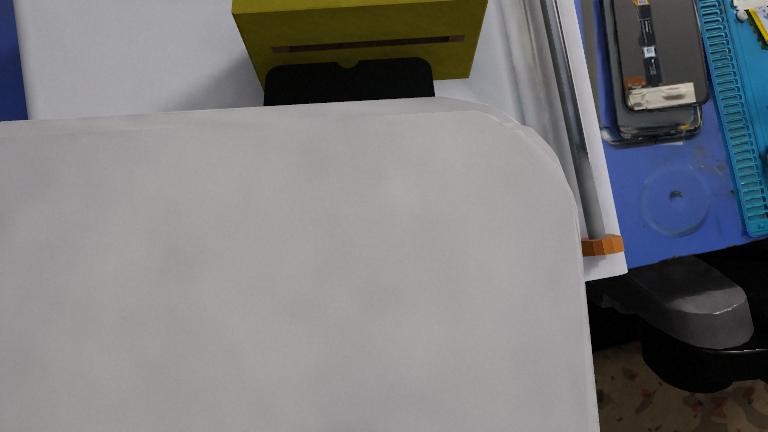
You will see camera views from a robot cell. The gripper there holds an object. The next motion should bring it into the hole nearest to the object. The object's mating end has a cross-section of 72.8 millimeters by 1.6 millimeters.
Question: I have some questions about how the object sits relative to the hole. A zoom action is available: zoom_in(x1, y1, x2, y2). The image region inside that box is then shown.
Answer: zoom_in(210, 0, 550, 340)
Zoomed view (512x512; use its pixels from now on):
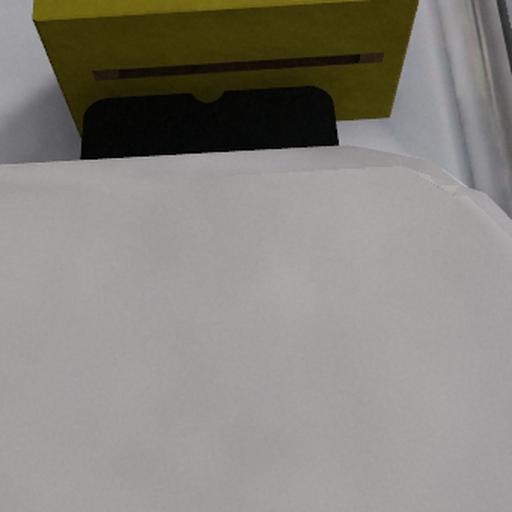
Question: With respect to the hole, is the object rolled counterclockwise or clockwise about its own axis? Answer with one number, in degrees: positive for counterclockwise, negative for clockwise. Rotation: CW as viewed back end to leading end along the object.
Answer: 1
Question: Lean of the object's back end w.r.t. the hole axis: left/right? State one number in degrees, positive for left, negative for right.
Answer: 1
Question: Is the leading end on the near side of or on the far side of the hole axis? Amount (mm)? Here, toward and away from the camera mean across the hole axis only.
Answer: near side, 2.8 mm
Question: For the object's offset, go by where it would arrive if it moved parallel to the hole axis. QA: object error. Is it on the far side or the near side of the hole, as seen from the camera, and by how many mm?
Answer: Near side, 2.8 mm
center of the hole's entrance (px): (239, 66)
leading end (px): (208, 93)
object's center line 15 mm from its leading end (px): (209, 134)
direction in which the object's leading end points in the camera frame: [-0.06, -0.91, 0.41]
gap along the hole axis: 12.6 mm
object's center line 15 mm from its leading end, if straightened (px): (210, 134)
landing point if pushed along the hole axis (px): (206, 61)
